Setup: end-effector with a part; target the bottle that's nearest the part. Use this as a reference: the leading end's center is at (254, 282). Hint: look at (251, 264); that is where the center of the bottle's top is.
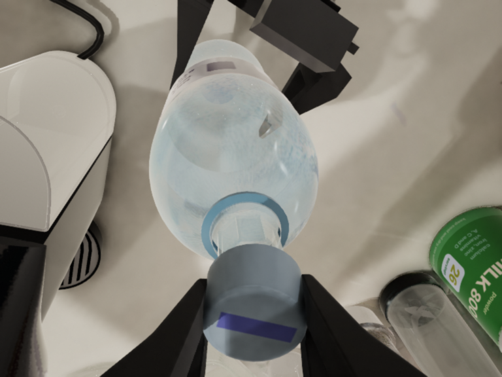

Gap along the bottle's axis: 11.0 mm
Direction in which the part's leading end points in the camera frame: [0.01, -0.47, 0.88]
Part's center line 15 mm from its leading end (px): (254, 321)
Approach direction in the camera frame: [-0.11, -0.45, 0.88]
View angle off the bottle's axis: 39°
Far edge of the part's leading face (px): (260, 316)

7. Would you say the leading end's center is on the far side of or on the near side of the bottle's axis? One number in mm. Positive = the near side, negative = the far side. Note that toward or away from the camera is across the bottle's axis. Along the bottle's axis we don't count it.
2.1

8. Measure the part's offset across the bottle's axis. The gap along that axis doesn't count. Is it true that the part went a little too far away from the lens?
No
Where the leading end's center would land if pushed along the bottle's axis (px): (250, 259)
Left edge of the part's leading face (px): (207, 287)

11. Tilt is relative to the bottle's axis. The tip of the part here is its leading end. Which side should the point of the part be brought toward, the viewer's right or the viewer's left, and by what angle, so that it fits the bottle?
The viewer's left, 7°

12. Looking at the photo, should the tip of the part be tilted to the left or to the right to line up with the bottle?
To the left.
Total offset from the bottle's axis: 2.1 mm
